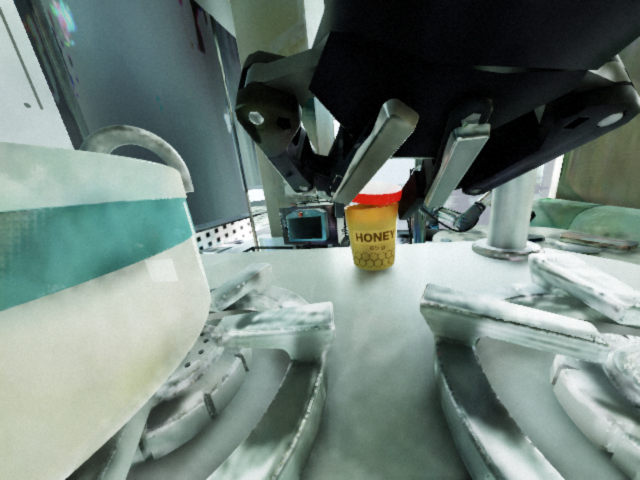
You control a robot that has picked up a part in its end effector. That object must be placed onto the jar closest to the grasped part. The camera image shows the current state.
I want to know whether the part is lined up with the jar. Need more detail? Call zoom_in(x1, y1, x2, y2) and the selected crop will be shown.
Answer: zoom_in(310, 150, 410, 250)
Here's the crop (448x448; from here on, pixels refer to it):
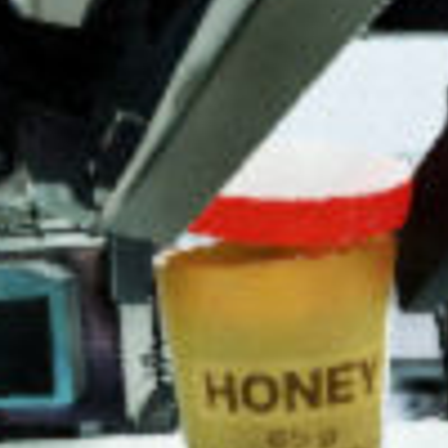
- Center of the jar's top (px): (269, 246)
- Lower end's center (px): (268, 205)
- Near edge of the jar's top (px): (270, 262)
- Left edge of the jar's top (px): (151, 257)
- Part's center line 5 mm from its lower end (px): (270, 179)
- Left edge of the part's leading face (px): (135, 200)
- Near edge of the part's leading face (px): (266, 246)
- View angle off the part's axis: 75°
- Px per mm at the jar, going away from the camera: 0.6
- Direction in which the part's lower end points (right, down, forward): [0.02, 0.89, 0.46]
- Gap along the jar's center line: 7.7 mm
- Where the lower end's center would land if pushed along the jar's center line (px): (270, 246)
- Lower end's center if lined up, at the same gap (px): (267, 205)
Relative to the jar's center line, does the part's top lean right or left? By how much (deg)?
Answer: 8° right
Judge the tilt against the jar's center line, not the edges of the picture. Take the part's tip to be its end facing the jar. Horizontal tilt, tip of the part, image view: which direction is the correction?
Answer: Right
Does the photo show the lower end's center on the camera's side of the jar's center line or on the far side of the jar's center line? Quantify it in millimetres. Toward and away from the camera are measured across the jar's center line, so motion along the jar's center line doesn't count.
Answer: Unclear from this view: probably between 18.0 mm to the camera's side and 12.0 mm to the far side. A closer look or another angle would help.
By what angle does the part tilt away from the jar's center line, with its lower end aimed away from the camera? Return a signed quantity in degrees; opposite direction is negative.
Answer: 11
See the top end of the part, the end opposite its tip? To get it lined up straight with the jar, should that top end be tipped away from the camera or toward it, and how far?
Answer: Away from the camera, 11 degrees.
